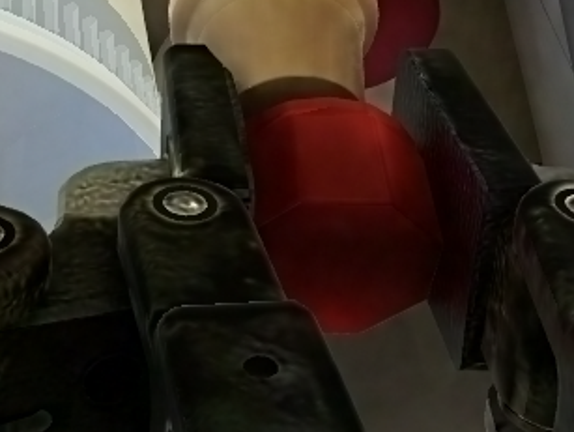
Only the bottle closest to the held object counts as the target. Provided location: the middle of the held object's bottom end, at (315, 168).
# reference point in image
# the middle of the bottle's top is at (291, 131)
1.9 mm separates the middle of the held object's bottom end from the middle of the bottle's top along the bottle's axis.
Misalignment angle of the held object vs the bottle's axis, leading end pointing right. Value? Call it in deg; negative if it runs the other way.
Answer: 0.6

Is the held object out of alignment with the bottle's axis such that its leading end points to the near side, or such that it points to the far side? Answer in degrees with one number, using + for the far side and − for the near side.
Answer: -1.1

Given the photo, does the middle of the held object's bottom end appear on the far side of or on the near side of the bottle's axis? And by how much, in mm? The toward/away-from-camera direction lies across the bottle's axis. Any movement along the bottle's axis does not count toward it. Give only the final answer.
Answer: 5 mm to the far side

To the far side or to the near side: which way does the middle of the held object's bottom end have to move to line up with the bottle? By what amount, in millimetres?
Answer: 5 mm to the near side

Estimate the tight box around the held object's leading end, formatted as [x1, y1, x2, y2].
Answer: [213, 95, 416, 233]

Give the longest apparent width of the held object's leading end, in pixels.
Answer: 203

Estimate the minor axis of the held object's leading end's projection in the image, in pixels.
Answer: 135

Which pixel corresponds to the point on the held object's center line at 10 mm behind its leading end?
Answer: (326, 236)

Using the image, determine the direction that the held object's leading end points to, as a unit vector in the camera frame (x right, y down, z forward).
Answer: [-0.02, -0.65, 0.76]

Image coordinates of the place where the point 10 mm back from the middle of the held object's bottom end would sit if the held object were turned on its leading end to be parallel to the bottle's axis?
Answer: (327, 235)

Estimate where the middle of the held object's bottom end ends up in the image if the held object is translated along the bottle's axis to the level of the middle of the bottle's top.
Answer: (313, 156)
